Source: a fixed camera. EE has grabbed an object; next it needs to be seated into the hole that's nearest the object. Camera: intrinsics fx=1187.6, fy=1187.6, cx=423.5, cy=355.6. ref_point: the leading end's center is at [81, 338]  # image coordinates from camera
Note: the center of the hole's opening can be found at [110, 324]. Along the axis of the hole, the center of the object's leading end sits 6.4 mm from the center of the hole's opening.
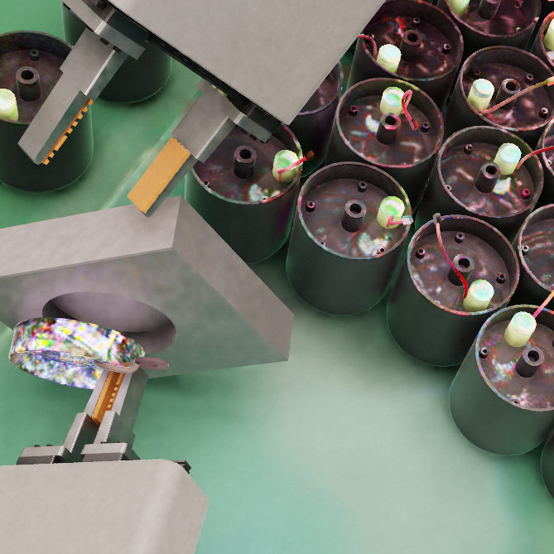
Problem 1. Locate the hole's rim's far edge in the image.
[103, 352]

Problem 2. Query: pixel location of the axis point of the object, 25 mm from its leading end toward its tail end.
[72, 379]

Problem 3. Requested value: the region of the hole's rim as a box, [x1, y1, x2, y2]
[42, 291, 176, 354]

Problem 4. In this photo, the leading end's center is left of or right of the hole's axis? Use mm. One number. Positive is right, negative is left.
-14

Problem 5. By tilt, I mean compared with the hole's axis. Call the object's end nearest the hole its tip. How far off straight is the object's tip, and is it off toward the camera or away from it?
9°, toward the camera

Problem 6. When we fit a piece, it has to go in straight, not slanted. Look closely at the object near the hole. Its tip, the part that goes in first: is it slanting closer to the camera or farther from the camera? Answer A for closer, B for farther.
A

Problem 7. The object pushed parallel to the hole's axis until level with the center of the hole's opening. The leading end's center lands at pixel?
[83, 328]

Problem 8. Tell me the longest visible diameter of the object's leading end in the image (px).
129 px

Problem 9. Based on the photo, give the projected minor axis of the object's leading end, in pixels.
36 px

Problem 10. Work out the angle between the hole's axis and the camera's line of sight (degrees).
64°

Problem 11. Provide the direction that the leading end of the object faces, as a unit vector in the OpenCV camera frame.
[0.12, -0.94, 0.32]

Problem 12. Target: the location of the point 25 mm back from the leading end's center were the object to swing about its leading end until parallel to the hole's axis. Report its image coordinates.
[73, 377]

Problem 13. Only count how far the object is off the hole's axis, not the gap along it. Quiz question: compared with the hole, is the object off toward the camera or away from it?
Away from it

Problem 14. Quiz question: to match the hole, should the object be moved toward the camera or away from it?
Toward it
